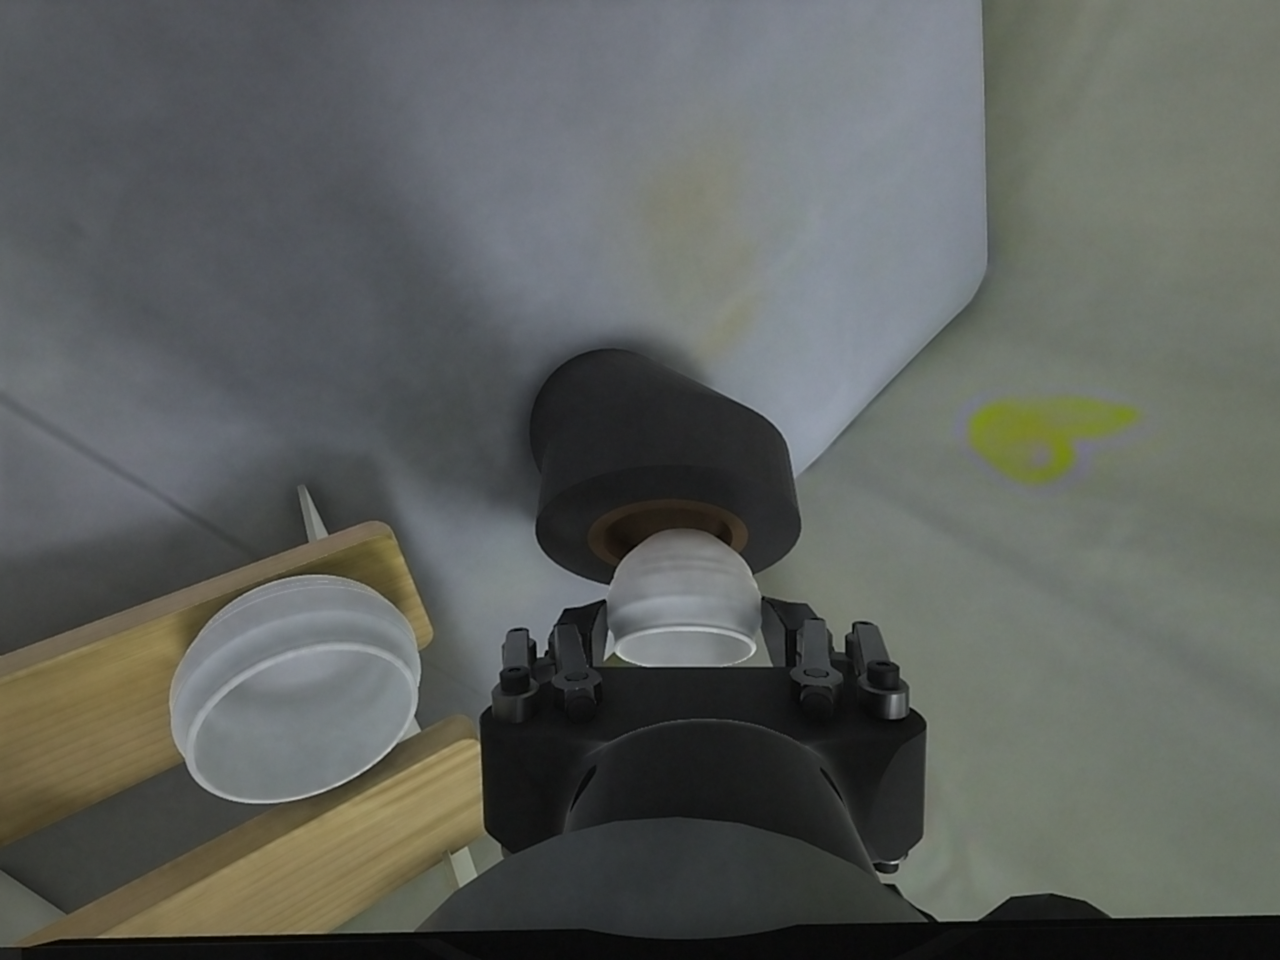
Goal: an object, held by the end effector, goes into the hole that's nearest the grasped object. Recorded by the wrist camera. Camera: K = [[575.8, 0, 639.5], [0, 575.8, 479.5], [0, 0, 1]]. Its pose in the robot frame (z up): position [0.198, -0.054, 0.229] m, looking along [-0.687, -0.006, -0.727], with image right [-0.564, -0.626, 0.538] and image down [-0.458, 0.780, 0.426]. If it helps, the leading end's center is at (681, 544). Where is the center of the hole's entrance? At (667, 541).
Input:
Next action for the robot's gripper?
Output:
Shift the object 6.0 mm left and 3.9 mm away from the camera. Then slide it straight in.
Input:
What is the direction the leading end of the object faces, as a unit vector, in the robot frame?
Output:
[0.00, -0.67, -0.74]
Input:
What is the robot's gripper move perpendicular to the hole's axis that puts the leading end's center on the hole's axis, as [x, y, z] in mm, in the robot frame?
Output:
[-0.3, 5.4, -4.7]
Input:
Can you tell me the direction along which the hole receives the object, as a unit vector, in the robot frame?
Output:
[0.00, -0.65, -0.76]
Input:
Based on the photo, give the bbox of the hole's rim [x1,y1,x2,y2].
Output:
[602, 507, 732, 568]
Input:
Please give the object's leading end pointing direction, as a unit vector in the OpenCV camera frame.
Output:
[0.02, -0.84, 0.54]
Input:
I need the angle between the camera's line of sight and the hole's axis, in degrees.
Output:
62.5°
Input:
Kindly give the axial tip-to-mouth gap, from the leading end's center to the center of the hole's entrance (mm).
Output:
4.0 mm
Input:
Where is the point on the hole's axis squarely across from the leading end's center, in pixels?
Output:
(667, 549)
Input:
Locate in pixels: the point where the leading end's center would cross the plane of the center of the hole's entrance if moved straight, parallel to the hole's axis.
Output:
(681, 536)
